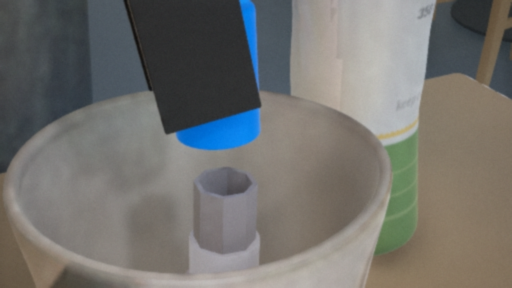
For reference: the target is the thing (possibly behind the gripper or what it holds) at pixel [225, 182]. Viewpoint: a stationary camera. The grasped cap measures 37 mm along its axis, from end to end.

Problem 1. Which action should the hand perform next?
Swing the grasped cap's tail end 4° to the right and 3° toward the viewer, pivoting on its bottom. Shift the grasped cap 2 mm to the right and 2 mm away from the viewer. Then guide it straight on.

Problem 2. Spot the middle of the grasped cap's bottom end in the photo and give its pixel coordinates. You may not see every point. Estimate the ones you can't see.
x=218, y=132

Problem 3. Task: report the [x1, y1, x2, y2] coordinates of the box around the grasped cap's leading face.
[176, 116, 260, 150]

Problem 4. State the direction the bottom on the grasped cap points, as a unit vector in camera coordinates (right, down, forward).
[0.04, 0.91, 0.42]

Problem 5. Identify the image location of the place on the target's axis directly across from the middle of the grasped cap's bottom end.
x=226, y=129

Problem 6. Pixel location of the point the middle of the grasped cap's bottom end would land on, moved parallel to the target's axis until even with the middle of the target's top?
x=217, y=185
